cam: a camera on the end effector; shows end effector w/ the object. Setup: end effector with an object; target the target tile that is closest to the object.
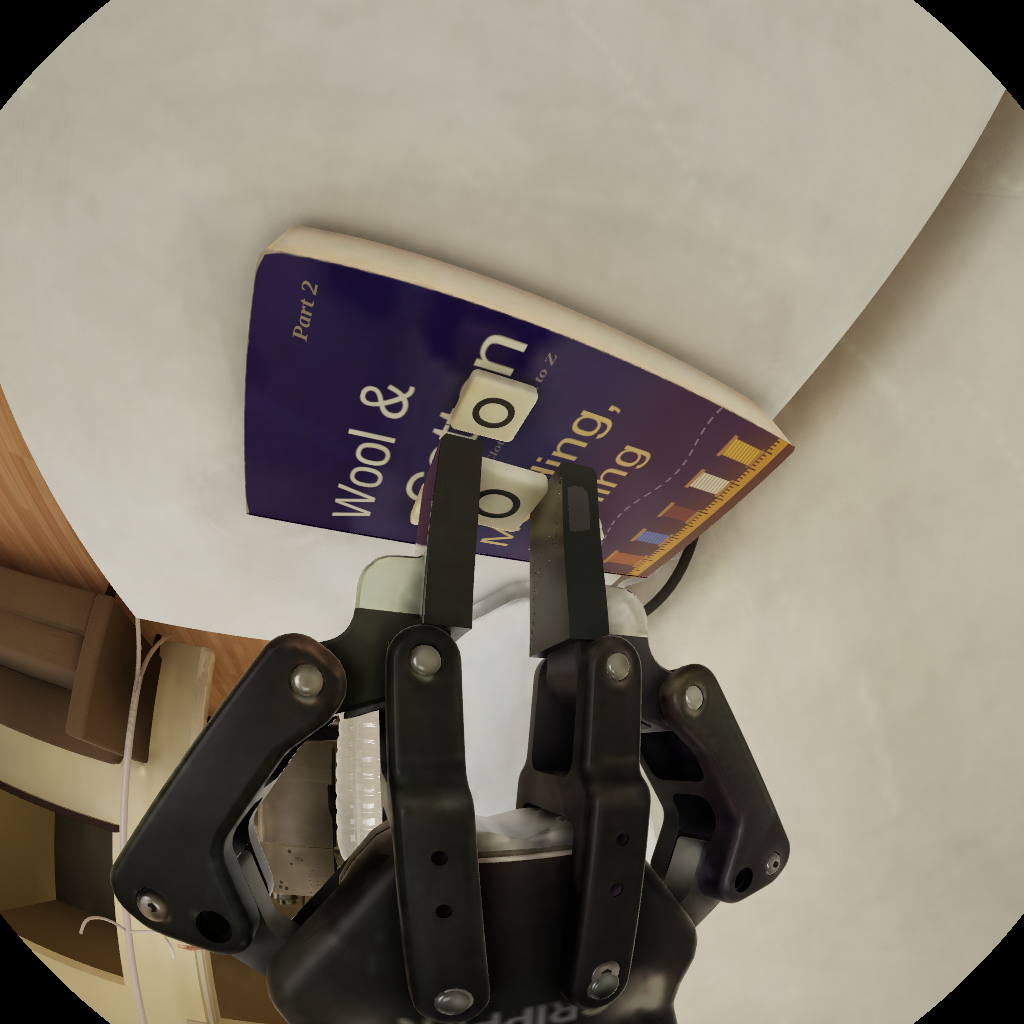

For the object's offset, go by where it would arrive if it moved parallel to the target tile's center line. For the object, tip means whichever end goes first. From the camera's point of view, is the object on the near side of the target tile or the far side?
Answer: The far side.

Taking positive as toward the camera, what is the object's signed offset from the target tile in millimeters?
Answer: -2.5 mm

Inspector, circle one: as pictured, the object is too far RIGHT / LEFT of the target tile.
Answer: Left

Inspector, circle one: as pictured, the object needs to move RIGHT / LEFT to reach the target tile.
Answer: Right

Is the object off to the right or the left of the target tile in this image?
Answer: The left

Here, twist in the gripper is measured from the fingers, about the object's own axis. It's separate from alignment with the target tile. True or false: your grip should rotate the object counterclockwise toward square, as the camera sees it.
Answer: True

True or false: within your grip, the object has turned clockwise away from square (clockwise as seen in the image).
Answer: True

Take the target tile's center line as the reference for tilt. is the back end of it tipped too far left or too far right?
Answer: left

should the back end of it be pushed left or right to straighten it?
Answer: right
